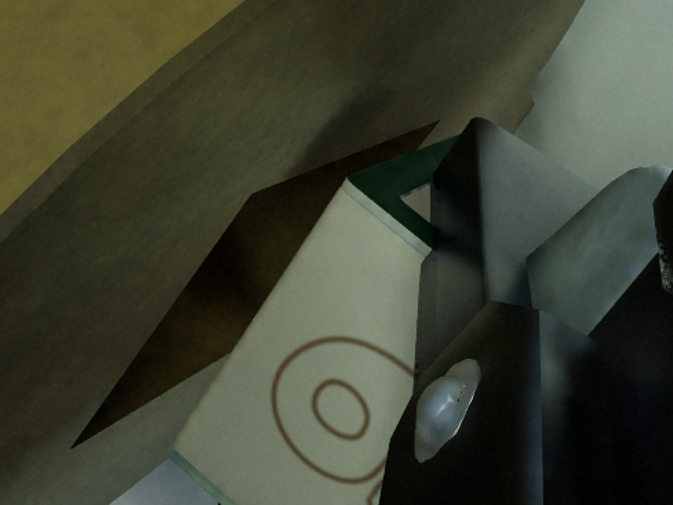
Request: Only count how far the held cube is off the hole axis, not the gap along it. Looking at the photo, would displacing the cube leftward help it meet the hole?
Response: Yes

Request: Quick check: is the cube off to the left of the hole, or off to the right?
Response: It's off to the right.

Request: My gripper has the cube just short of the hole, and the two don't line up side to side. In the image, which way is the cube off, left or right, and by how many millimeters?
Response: Right, 3.9 mm

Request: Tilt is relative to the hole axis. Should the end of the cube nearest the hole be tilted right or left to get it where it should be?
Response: right

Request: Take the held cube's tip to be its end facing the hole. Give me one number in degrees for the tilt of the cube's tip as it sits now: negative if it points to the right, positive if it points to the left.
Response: +6°

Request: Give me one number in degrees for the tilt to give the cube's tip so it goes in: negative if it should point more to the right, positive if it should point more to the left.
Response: -6°

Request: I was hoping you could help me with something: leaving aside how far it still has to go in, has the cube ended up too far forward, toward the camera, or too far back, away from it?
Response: forward

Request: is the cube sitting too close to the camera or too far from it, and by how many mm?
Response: too close to the camera, 3.3 mm
